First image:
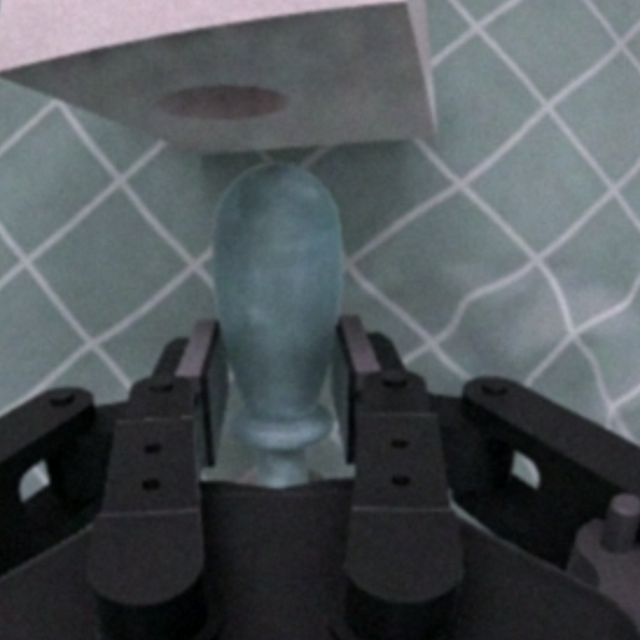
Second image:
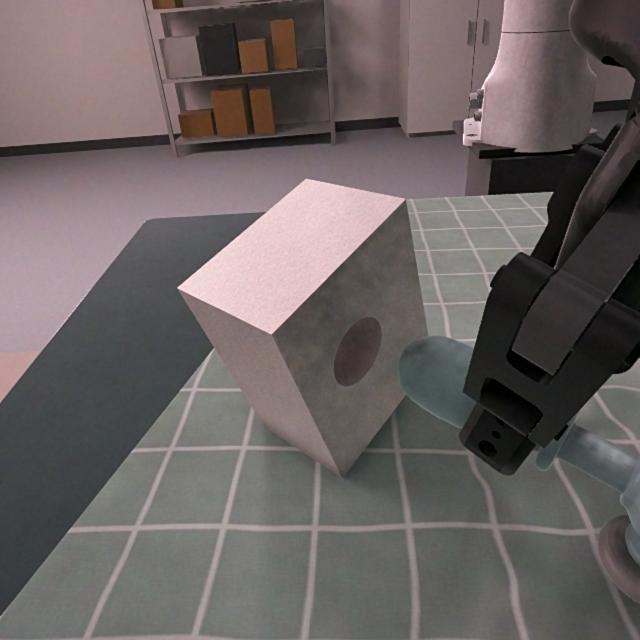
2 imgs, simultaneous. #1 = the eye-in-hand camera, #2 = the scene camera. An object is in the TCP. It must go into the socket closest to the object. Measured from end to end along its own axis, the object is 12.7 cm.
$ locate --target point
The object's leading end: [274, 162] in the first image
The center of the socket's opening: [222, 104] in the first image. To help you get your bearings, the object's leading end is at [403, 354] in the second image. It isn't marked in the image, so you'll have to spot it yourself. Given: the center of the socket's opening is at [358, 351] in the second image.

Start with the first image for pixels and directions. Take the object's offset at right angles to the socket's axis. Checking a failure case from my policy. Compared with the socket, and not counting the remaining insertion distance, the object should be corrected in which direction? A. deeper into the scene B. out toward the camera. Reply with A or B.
B
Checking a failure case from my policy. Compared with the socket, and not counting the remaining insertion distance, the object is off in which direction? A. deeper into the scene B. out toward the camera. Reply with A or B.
A
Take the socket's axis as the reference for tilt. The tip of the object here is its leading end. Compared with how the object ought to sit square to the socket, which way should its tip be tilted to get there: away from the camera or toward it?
Away from the camera
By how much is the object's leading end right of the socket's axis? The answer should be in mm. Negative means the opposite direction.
+12.4
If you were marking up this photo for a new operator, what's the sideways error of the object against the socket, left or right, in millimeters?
Right, 12.4 mm
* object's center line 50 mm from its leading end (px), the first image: [280, 365]
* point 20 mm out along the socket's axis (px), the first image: [223, 185]
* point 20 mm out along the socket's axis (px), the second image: [398, 369]
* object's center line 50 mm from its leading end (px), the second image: [515, 414]
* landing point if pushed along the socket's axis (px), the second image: [376, 342]
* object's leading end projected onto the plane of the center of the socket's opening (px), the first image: [273, 105]
